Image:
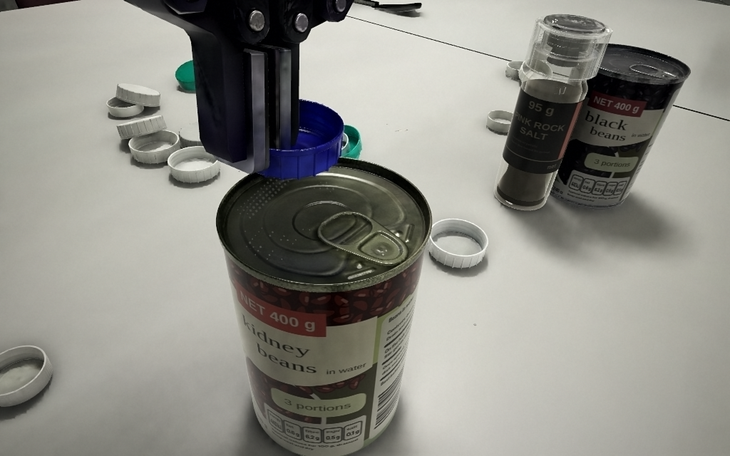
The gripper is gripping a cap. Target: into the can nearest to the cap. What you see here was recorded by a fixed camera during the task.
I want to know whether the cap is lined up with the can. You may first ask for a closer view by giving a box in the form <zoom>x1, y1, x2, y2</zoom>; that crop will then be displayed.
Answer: <zoom>110, 46, 520, 456</zoom>
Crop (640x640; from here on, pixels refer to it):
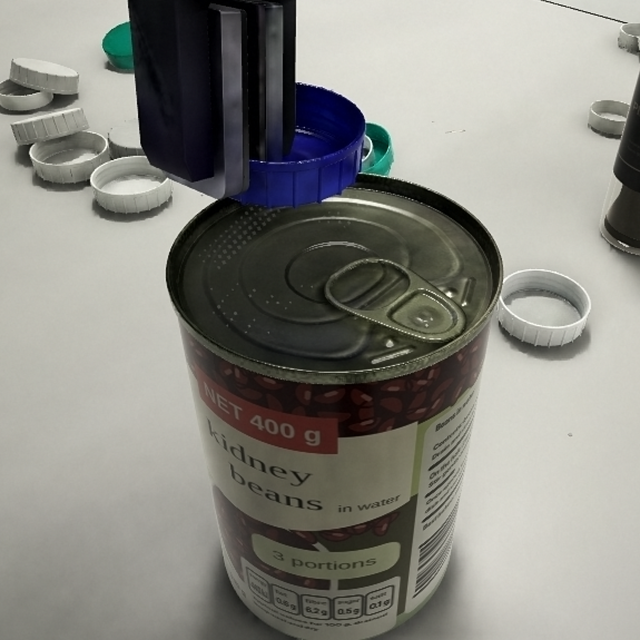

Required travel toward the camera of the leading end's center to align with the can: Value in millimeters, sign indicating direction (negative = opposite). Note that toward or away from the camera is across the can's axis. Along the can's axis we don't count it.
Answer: +21.8

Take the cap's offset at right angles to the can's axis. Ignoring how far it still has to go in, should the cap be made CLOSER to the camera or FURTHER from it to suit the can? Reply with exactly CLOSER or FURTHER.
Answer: CLOSER

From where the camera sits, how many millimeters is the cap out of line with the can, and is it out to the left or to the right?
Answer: 12.7 mm, to the left

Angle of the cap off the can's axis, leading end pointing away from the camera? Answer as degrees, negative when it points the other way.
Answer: +2

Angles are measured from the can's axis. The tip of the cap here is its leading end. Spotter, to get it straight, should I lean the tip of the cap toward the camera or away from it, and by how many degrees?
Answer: Toward the camera, 2°
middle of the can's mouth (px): (337, 254)
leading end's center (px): (279, 163)
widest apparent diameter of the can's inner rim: 328 px
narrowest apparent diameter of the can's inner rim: 197 px
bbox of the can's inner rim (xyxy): [171, 172, 499, 370]
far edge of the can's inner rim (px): (330, 172)
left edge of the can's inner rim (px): (170, 259)
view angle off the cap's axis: 59°
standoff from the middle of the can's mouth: 11.1 mm
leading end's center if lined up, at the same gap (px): (337, 212)
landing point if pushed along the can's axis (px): (281, 203)
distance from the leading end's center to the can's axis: 25.2 mm
